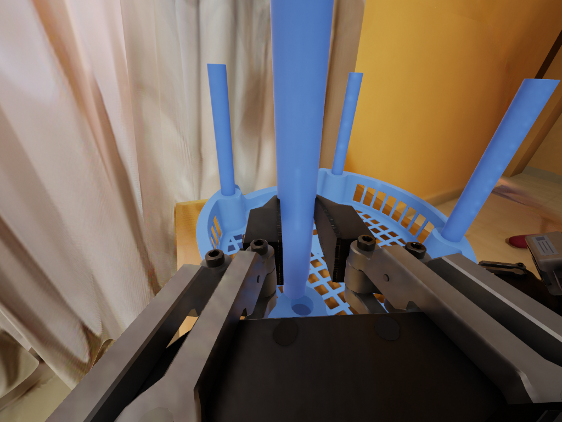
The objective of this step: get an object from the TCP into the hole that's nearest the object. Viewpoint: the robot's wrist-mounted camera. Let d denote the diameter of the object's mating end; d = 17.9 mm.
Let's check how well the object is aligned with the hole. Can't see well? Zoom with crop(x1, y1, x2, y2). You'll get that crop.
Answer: crop(240, 230, 360, 350)
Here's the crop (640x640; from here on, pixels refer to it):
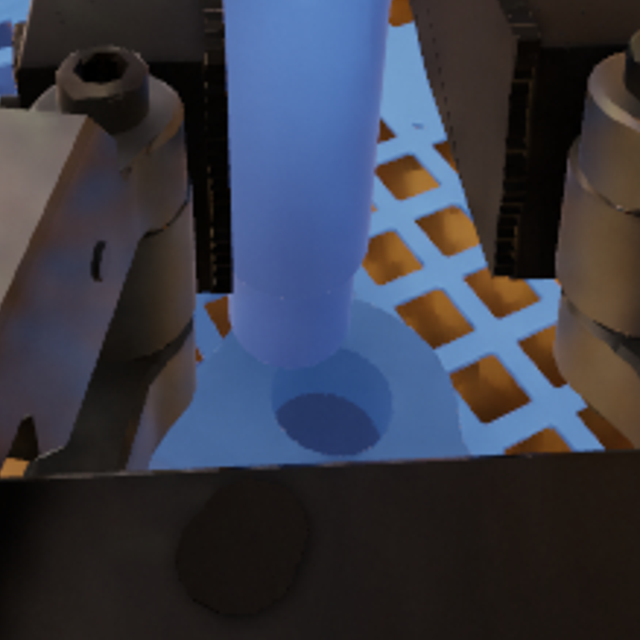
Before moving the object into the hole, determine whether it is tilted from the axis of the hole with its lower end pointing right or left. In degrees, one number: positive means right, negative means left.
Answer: 3
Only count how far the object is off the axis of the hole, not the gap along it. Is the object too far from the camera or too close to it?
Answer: Too far from the camera, by 1.8 mm.
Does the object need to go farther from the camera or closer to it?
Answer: Closer to the camera, by 1.8 mm.
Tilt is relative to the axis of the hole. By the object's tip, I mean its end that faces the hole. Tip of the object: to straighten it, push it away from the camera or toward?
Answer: Toward
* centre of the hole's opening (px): (331, 398)
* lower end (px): (289, 316)
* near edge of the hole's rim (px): (325, 454)
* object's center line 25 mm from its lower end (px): (292, 209)
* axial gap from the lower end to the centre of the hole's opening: 14.7 mm
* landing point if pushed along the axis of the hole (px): (282, 378)
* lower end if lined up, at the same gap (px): (341, 335)
